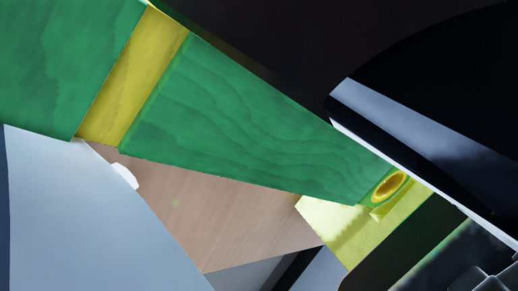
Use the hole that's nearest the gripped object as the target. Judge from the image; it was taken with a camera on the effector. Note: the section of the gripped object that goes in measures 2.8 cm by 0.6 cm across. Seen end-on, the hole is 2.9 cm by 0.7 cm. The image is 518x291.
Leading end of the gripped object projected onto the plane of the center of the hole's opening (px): x=396, y=186
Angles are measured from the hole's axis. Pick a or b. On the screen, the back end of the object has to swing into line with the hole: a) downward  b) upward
a
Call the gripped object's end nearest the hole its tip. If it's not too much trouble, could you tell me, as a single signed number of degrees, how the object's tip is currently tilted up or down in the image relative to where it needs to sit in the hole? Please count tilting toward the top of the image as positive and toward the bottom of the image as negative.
-4°
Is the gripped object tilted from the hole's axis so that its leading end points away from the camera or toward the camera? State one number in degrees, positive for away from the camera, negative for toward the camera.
1
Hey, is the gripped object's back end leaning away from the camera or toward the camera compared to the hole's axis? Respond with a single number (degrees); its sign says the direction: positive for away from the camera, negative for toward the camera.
-1
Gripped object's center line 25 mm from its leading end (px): x=375, y=178
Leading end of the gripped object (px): x=394, y=186
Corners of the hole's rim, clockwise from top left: x=404, y=173, x=415, y=182, x=378, y=223, x=369, y=213
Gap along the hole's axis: 3 mm
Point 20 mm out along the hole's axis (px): x=375, y=196
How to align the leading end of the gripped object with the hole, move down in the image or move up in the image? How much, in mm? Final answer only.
Down, 6 mm
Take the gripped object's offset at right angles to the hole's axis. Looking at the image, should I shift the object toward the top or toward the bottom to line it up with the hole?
Shift it toward the bottom of the image.
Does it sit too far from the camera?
No.
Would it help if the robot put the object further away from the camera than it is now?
Yes
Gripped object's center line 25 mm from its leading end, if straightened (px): x=374, y=182
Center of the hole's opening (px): x=391, y=198
